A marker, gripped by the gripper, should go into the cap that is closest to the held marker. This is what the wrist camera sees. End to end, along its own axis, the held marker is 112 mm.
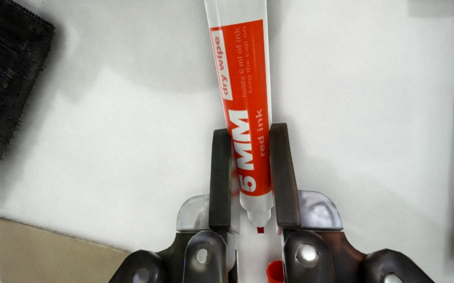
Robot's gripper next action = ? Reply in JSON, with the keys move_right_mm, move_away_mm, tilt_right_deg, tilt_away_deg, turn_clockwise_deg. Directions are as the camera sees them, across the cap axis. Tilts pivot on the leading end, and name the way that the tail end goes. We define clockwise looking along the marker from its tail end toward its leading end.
{"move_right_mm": 6.9, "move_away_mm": -2.2, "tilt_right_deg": -2, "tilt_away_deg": 10, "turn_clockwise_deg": 0}
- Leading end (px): [260, 230]
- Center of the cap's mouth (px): [280, 271]
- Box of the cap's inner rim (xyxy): [268, 261, 291, 281]
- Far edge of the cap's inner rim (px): [278, 261]
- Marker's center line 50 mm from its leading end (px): [251, 147]
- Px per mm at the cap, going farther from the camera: 1.7
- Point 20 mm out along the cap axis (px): [276, 241]
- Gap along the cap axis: 26 mm
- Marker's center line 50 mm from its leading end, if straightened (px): [246, 139]
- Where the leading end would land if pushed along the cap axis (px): [266, 268]
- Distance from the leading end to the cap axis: 7 mm
